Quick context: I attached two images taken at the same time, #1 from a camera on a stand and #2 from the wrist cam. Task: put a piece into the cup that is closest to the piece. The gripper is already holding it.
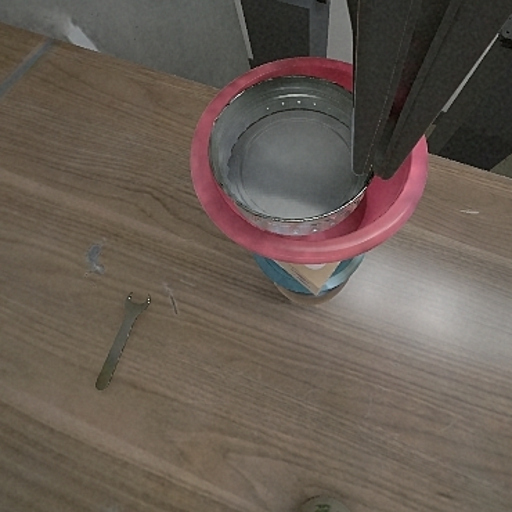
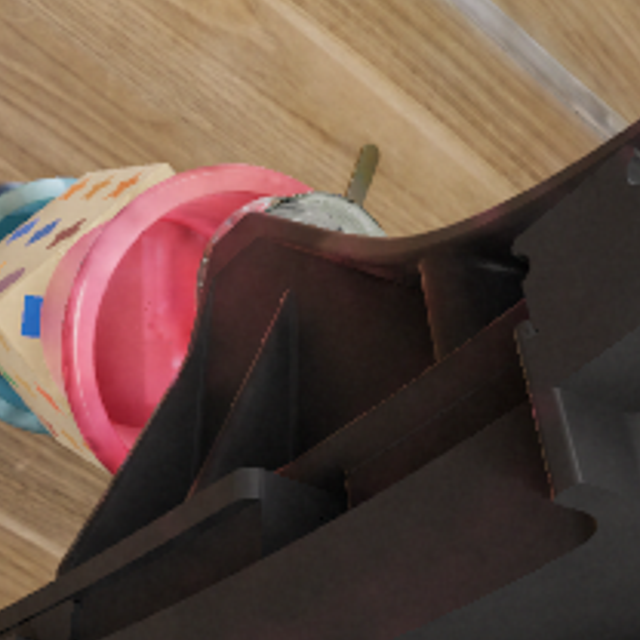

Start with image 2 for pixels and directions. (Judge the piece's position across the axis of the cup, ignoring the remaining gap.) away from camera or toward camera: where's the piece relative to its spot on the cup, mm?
away from camera, 3.8 mm

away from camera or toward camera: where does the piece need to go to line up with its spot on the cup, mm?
toward camera, 3.8 mm

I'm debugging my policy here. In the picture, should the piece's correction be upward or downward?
Downward

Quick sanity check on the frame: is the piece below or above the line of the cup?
Above
